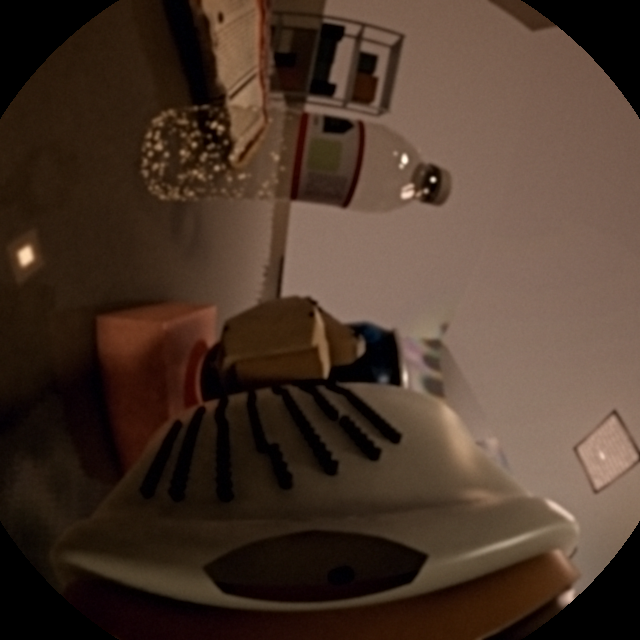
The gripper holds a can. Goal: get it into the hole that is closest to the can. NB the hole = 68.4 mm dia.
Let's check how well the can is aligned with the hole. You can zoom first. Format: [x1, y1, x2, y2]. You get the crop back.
[70, 200, 450, 580]
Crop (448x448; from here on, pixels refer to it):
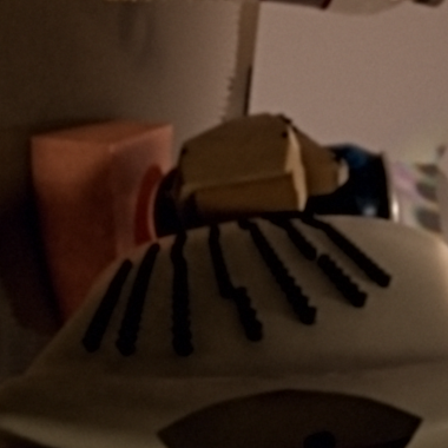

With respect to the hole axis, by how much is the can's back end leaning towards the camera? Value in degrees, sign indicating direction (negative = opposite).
24
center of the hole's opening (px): (152, 218)
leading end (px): (176, 216)
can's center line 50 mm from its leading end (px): (253, 215)
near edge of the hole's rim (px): (134, 216)
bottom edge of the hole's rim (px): (150, 272)
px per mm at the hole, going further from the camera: 0.4
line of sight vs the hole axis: 74°
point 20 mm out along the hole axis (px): (183, 221)
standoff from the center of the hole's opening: 16.4 mm
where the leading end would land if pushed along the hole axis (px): (150, 214)
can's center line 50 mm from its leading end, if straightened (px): (259, 223)
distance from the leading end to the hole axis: 5.4 mm
